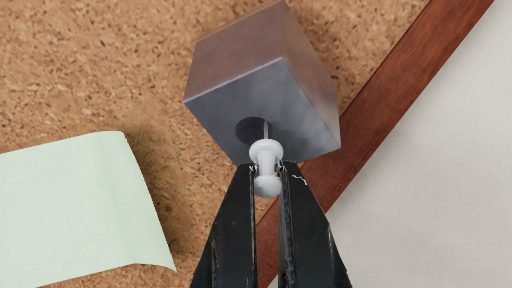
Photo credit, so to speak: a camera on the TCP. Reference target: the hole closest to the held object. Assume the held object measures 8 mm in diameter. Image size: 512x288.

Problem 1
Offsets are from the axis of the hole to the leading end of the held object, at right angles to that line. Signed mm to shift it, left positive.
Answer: 2.6 mm
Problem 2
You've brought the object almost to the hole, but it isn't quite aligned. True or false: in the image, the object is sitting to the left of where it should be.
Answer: False
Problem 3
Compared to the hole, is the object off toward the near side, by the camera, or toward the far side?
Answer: Toward the near side, 4.5 mm.
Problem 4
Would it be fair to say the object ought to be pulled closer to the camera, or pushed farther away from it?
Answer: pushed
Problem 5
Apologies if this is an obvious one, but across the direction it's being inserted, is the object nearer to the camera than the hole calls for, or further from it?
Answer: nearer
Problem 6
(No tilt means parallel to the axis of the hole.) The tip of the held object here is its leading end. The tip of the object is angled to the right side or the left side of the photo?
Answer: It is angled to the left side.
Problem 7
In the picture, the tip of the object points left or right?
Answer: left
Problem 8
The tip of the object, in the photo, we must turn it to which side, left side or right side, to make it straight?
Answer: right
